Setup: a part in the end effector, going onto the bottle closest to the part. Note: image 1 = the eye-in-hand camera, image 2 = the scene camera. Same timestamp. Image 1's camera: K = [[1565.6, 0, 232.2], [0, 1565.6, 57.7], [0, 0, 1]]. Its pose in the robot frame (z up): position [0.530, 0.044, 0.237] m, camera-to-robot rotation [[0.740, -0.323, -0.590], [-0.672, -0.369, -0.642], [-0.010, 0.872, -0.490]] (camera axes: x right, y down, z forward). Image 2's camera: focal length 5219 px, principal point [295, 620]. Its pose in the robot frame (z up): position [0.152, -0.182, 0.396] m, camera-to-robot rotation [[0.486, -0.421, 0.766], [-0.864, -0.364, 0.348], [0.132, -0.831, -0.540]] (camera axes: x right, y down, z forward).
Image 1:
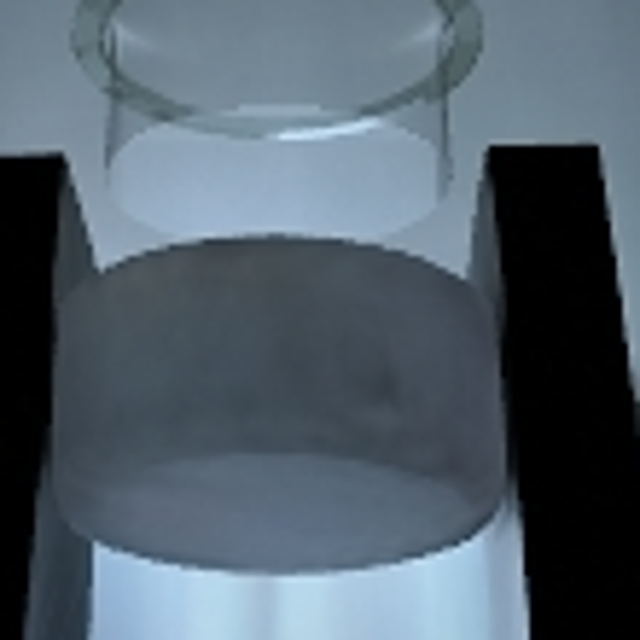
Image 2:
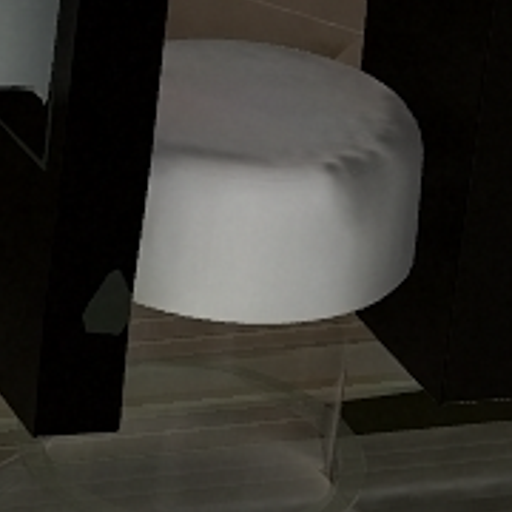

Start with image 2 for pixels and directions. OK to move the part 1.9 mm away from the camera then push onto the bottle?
No. Tilt the part's back end 4 degrees towards the camera, pivoting on its leading end. Then make that move, and push it straight on.
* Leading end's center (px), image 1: [275, 334]
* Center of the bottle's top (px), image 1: [277, 185]
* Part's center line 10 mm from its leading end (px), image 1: [275, 490]
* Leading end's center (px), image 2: [228, 243]
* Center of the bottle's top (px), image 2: [207, 336]
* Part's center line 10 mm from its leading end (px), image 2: [241, 124]
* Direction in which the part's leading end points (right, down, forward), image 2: [-0.10, 0.87, 0.49]
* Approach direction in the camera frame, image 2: [-0.13, 0.83, 0.54]
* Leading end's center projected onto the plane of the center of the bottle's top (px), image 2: [213, 348]
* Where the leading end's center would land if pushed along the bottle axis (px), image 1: [275, 197]
